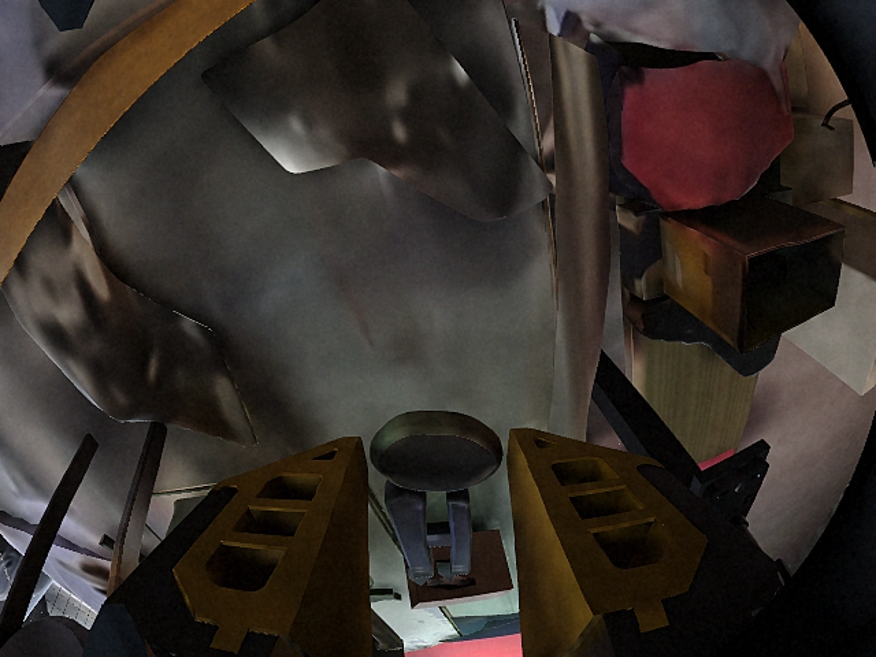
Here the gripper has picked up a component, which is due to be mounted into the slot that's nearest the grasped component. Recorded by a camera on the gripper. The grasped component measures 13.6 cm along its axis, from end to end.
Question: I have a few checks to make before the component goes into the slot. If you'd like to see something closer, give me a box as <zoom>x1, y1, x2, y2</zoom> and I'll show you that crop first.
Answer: <zoom>360, 447, 570, 657</zoom>
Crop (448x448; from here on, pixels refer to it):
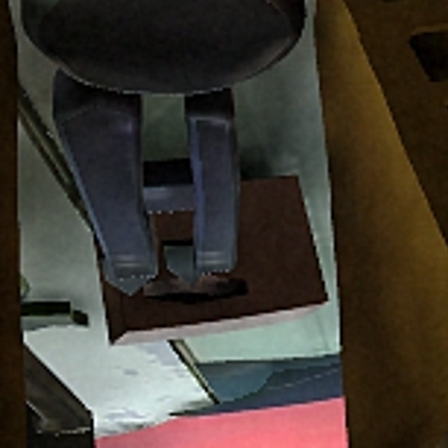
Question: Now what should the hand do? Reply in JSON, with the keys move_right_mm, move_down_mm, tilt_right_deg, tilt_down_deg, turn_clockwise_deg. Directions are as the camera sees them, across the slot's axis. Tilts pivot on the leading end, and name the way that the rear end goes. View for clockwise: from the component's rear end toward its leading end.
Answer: {"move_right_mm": 14.7, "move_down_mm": -5.9, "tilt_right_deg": 15, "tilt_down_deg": 1, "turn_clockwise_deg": 0}
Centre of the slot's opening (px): (196, 289)
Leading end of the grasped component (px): (161, 288)
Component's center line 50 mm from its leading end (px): (149, 222)
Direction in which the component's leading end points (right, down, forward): [0.04, 0.76, 0.64]
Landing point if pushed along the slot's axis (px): (140, 308)
